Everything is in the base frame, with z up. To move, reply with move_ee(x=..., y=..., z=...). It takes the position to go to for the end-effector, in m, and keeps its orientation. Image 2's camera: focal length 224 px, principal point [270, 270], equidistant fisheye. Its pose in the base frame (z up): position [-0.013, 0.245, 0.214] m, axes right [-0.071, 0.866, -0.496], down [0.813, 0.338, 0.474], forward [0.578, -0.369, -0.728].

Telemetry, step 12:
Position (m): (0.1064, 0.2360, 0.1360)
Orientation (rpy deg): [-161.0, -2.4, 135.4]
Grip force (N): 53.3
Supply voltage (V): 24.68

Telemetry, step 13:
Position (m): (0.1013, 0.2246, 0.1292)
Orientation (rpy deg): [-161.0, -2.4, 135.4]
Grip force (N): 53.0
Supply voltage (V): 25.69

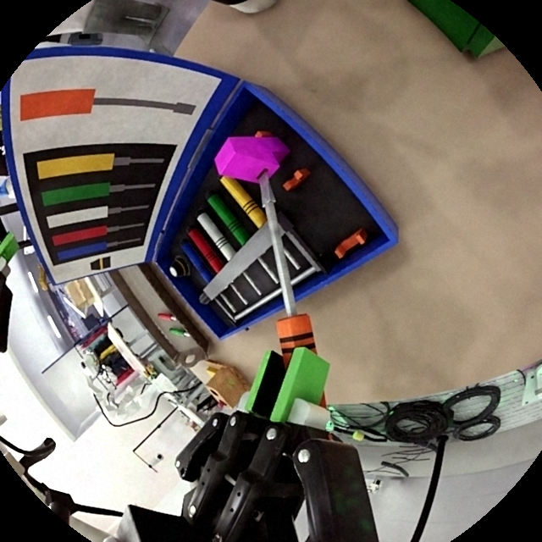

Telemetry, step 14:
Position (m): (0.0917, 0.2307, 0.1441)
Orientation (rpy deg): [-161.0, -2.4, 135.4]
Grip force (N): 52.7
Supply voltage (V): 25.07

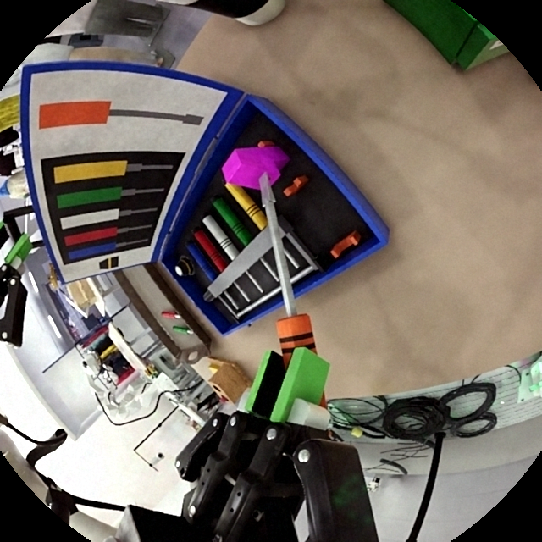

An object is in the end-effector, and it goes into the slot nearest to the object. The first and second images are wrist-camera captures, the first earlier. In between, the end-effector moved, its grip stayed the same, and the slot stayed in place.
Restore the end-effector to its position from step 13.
move_ee(x=0.1013, y=0.2246, z=0.1292)
